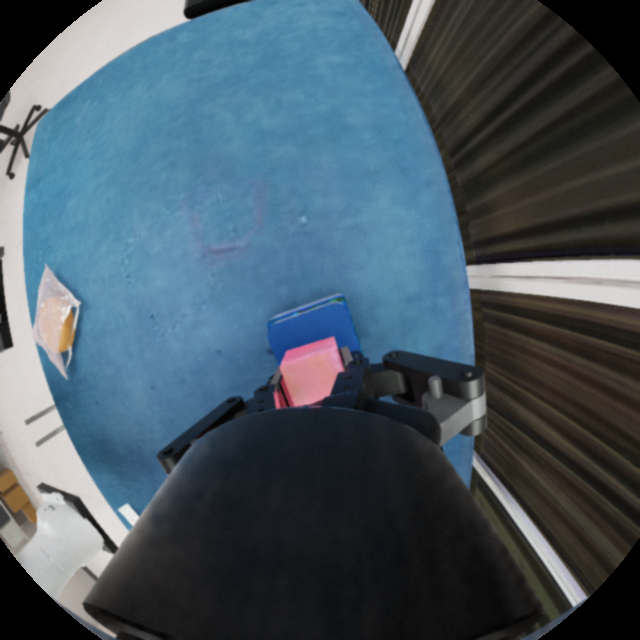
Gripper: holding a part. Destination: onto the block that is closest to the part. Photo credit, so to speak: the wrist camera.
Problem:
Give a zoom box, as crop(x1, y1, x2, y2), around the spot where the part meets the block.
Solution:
crop(250, 240, 450, 440)
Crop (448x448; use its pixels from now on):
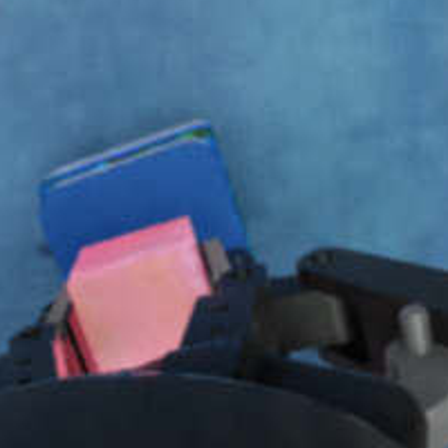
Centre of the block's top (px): (151, 254)
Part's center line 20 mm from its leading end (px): (150, 304)
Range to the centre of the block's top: 19.1 cm
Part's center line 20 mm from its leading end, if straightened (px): (149, 304)
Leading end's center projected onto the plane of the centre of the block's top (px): (151, 280)
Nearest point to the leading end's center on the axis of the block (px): (151, 256)
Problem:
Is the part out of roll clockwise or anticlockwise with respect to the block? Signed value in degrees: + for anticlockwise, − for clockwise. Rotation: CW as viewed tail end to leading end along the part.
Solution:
-2
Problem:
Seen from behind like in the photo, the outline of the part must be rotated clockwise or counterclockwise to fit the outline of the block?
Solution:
counterclockwise
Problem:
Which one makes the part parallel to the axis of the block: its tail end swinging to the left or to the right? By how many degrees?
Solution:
1 deg left
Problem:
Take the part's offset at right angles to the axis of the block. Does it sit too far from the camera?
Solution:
Yes.
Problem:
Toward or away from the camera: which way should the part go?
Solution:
Toward the camera
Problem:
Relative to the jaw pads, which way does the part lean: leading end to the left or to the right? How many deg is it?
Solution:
0 deg
